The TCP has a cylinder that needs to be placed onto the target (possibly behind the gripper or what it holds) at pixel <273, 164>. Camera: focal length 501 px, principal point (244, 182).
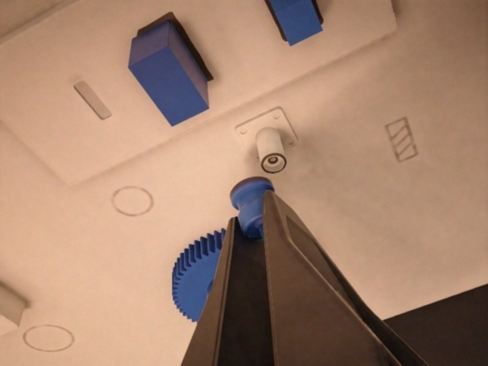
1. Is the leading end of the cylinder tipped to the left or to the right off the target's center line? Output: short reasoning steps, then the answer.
Leading end at (250, 190)
10 mm back along its center line: (259, 214)
If it were straight, that would be at (254, 211)
The difference has a component of 4.4 px to the right
At about 3.2 px/mm, that's 4.4 / 3.2 = 1.4 mm
Its back end leans asin(1.4 / 10) = 8° that way, so its leading end points to the left
Answer: Left

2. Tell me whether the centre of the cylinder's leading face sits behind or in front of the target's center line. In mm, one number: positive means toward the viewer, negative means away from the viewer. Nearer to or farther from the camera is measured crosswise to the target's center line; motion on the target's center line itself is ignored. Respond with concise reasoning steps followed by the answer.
Leading end at (250, 190), target at (273, 164)
Gap along the axis ≈ 4.3 mm
Pushed straight on, it lands at (249, 181)
Its miss has a component of 12.2 px away from the viewer
Scale that way ≈ 2.3 px/mm
Offset = 12.2 / 2.3 = 5.3 mm
Answer: -5.3

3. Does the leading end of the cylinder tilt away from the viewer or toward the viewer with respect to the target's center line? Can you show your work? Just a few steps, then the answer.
If it were straight, the cylinder would be seen about 43° from end-on
It's seen about 54° from end-on
Its back end leans 54 - 43 = 11° away from the viewer, so its leading end points toward the viewer
Answer: Toward
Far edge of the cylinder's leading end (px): (253, 203)
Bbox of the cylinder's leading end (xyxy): [229, 175, 272, 204]
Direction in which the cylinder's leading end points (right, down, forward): [-0.27, -0.75, 0.60]
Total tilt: 14°
